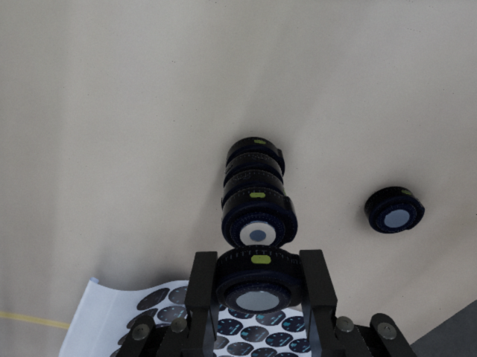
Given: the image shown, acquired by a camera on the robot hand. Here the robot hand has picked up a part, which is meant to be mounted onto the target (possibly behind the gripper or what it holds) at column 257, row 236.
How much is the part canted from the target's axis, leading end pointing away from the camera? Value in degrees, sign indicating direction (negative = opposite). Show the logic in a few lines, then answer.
If it were straight, the part would be seen about 52° from end-on
It's seen about 60° from end-on
Its back end leans 60 - 52 = 8° away from the camera, so its leading end points towards the camera
Answer: -8
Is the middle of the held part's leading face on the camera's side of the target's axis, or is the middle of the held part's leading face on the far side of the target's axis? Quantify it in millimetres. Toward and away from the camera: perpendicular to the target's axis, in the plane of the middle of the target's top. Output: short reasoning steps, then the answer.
Leading end at (259, 267), target at (257, 236)
Gap along the axis ≈ 16.0 mm
Pushed straight on, it lands at (257, 234)
Its miss has a component of 1.9 px towards the camera
Scale that way ≈ 1.8 px/mm
Offset = 1.9 / 1.8 = 1.1 mm
Answer: Camera's side, 1.1 mm
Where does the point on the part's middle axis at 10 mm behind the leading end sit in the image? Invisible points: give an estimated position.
(260, 295)
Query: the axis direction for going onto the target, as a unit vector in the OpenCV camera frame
[0.01, -0.58, 0.82]
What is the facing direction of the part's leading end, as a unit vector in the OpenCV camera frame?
[0.02, -0.69, 0.72]
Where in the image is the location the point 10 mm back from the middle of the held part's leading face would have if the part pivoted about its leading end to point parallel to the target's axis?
(260, 292)
